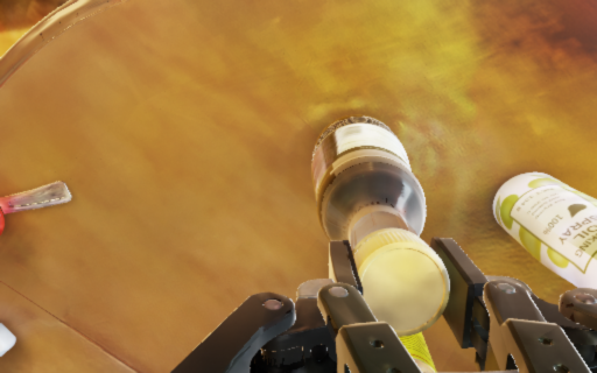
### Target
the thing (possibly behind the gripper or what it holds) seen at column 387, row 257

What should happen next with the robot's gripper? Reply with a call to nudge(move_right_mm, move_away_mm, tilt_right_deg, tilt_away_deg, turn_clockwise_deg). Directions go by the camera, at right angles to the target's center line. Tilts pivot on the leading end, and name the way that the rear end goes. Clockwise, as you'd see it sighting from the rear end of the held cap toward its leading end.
nudge(0.4, -2.9, -5, 7, 0)
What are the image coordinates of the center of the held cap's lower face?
[390, 272]
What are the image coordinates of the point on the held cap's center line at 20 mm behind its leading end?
[402, 291]
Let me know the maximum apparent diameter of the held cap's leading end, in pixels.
90 px
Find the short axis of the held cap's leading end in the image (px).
87 px
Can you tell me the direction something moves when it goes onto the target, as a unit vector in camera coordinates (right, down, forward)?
[0.06, -0.25, 0.97]
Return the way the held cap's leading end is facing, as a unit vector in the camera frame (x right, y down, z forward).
[0.02, -0.11, 0.99]
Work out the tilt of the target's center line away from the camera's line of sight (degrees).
24.8°
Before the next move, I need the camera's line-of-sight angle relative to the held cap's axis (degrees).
20.2°
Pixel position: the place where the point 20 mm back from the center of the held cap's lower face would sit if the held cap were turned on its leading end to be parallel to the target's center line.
[399, 299]
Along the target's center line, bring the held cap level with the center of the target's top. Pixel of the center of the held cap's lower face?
[388, 264]
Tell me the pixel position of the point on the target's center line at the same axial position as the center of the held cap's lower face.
[389, 265]
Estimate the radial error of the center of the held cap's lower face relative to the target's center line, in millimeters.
3.0 mm
